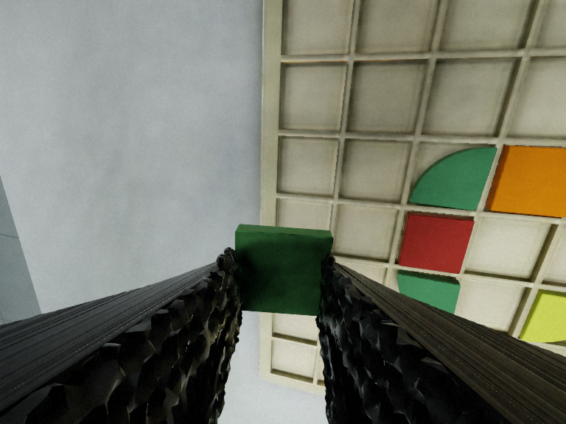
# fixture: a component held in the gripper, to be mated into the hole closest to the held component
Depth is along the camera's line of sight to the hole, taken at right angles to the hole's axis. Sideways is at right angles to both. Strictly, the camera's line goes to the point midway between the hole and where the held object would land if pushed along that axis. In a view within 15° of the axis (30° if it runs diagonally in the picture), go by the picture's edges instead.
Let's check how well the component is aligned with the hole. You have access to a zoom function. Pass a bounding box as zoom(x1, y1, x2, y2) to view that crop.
zoom(170, 150, 420, 400)
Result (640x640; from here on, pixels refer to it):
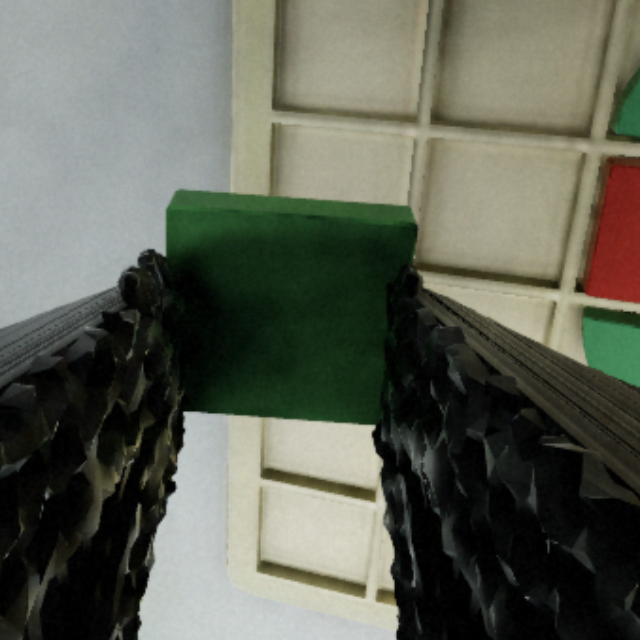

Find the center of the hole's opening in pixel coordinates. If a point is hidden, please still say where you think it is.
[336, 196]

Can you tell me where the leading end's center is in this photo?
[285, 300]

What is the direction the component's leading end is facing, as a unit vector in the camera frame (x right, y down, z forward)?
[0.03, -0.34, 0.94]

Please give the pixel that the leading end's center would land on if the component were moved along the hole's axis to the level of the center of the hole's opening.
[355, 154]

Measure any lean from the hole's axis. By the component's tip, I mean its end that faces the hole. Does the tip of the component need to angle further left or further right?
Further right

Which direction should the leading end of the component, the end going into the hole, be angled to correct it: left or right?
right

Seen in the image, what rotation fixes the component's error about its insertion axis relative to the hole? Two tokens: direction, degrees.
anticlockwise 1.8

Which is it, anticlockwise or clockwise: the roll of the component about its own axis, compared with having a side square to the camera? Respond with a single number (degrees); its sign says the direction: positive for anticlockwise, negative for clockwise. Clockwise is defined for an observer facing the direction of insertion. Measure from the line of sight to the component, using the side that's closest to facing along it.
-0.1

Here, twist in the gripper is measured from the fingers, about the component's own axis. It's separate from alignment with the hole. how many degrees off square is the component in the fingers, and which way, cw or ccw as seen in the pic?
1.7° cw

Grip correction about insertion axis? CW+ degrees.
-1.7°

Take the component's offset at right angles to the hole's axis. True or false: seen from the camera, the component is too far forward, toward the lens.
True

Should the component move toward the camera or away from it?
away
